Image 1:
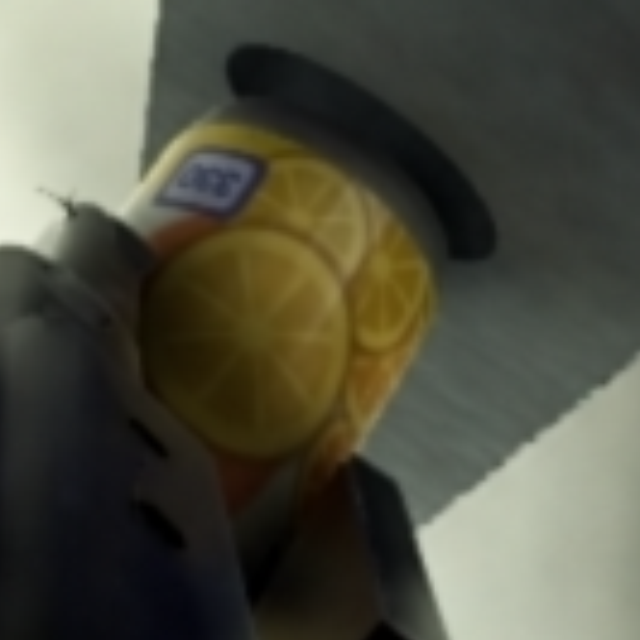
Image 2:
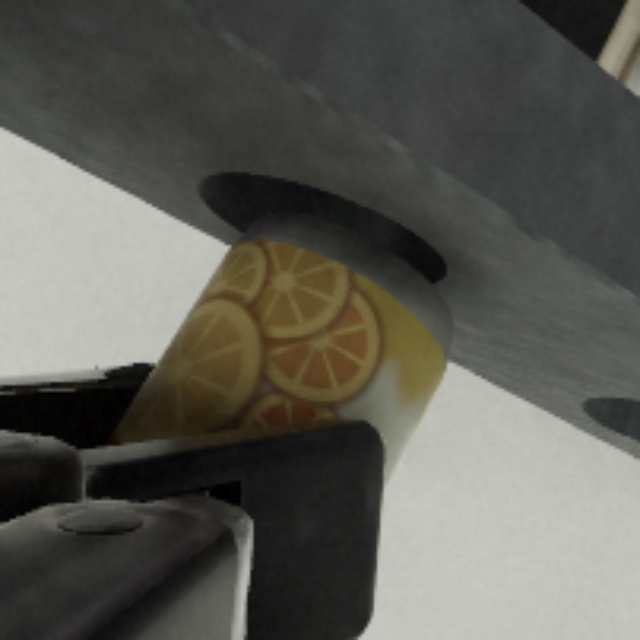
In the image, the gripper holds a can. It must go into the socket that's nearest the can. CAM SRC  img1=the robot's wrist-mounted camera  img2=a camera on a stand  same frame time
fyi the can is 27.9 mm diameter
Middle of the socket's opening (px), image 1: (357, 155)
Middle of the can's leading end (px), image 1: (320, 203)
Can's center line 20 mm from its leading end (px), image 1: (205, 374)
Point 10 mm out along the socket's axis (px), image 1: (292, 245)
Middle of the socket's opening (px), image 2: (322, 233)
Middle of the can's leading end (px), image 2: (353, 285)
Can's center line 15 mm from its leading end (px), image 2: (290, 395)
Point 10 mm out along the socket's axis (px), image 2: (293, 316)
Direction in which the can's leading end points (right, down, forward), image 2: [0.43, -0.81, 0.41]
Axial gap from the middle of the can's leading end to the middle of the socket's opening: 3.5 mm
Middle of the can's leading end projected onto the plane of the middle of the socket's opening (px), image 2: (362, 257)
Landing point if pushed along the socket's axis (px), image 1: (341, 173)
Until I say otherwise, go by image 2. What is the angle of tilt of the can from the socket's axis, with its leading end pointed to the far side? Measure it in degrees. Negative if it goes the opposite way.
10.0
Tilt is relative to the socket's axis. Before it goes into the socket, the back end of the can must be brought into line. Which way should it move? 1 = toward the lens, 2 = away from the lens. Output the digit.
2
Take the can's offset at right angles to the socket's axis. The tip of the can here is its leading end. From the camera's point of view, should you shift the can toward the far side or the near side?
The near side
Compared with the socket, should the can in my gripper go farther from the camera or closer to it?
It should go closer to the camera.
